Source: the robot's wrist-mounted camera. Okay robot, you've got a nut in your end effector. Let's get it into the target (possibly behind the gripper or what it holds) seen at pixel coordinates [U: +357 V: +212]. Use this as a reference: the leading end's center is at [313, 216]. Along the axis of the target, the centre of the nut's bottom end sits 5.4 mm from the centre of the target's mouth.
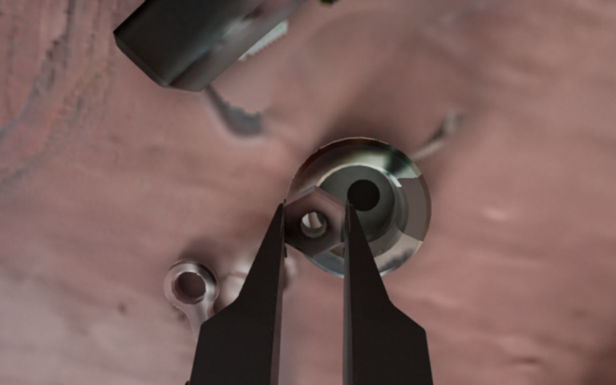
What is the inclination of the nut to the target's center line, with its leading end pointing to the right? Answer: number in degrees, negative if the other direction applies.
-5
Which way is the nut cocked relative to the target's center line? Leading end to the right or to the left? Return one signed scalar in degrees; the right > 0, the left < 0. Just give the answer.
-5
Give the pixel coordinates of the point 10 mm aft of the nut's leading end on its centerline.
[313, 225]
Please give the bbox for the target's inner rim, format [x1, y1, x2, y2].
[309, 163, 407, 258]
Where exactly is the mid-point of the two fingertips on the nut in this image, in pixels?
[314, 200]
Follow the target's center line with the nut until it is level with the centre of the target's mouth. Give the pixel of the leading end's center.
[315, 211]
